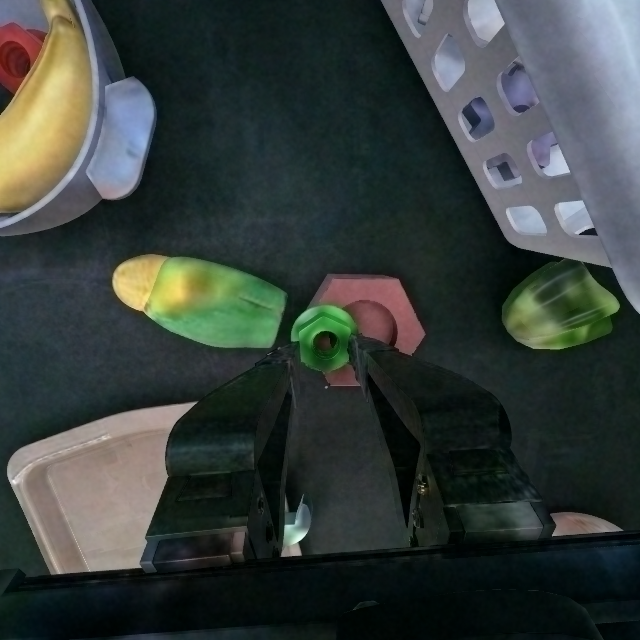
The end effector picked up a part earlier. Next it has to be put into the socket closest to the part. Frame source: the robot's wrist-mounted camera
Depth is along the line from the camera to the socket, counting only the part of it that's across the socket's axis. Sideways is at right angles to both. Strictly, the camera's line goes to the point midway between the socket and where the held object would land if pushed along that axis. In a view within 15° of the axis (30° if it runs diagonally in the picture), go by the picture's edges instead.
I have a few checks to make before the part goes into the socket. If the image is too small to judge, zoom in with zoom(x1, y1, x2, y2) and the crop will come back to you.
zoom(200, 210, 470, 480)
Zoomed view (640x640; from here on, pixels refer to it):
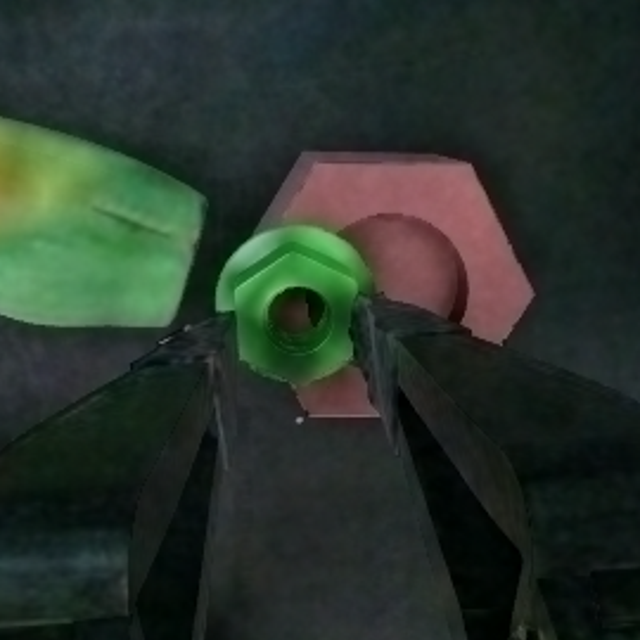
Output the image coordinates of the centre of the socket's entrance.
(387, 294)
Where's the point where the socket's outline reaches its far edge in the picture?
(424, 362)
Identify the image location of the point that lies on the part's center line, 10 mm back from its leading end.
(297, 315)
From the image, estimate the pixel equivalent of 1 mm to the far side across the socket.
4.6
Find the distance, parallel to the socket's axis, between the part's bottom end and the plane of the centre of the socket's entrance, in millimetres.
1.1 mm
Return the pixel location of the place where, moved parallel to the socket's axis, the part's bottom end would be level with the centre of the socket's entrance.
(295, 302)
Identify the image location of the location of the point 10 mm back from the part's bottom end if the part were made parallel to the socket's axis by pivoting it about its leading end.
(299, 317)
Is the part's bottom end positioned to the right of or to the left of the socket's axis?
Left
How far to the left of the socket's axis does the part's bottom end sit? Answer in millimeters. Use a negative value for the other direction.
17.7
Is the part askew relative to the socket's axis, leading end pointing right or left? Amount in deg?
Right, 2.1°
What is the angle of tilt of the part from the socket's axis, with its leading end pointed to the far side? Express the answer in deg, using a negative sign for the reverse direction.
3.0
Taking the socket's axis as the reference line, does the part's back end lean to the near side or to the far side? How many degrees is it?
Near side, 3.0°
